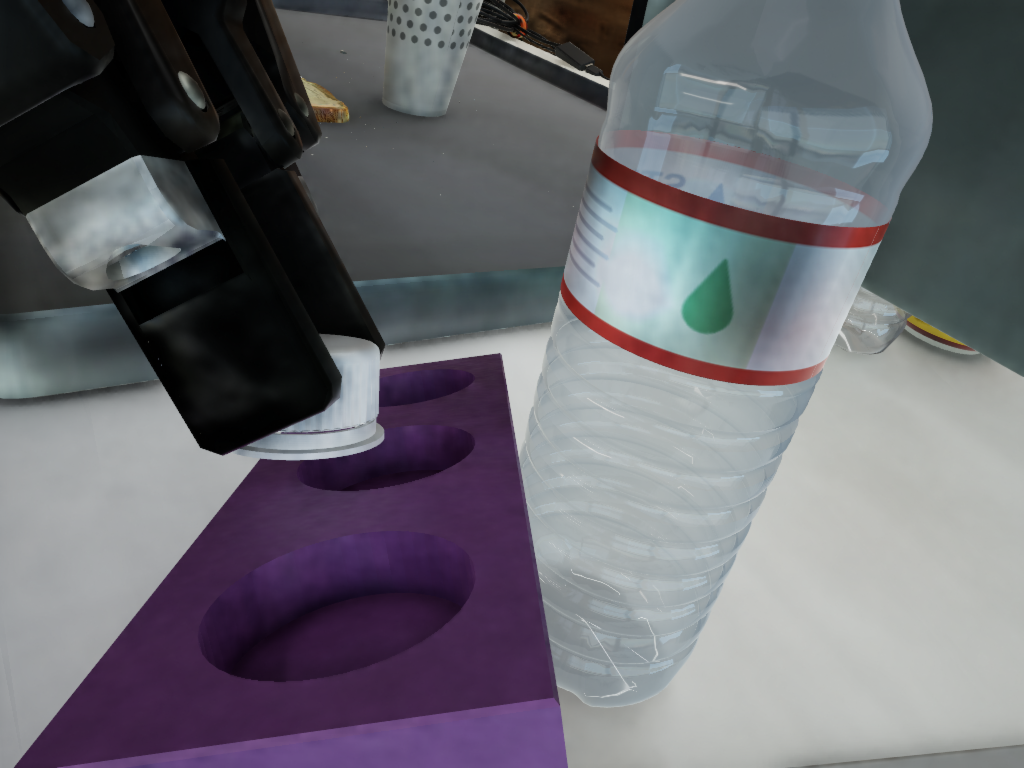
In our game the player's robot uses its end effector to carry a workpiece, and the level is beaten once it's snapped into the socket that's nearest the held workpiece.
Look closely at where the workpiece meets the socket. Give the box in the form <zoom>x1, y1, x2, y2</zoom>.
<zoom>0, 138, 630, 768</zoom>
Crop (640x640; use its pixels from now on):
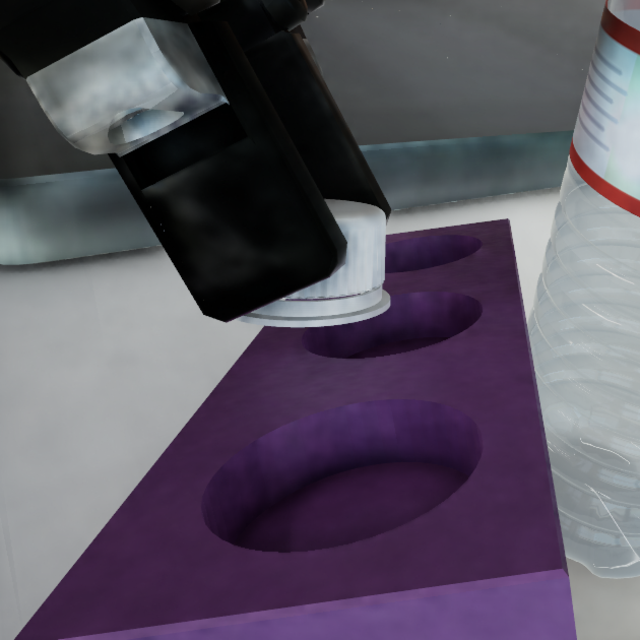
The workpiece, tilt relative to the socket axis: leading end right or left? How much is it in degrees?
left, 11 degrees
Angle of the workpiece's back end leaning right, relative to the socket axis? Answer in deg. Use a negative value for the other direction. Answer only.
11
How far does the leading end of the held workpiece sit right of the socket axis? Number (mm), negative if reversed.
-14
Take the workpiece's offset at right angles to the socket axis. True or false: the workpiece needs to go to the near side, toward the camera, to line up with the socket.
False
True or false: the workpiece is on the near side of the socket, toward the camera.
True
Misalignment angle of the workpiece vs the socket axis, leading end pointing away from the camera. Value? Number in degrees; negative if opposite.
-1
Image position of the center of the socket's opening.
(393, 321)
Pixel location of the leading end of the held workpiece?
(306, 306)
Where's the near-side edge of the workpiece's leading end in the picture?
(306, 330)
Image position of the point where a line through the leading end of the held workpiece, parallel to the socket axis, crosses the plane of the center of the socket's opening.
(316, 353)
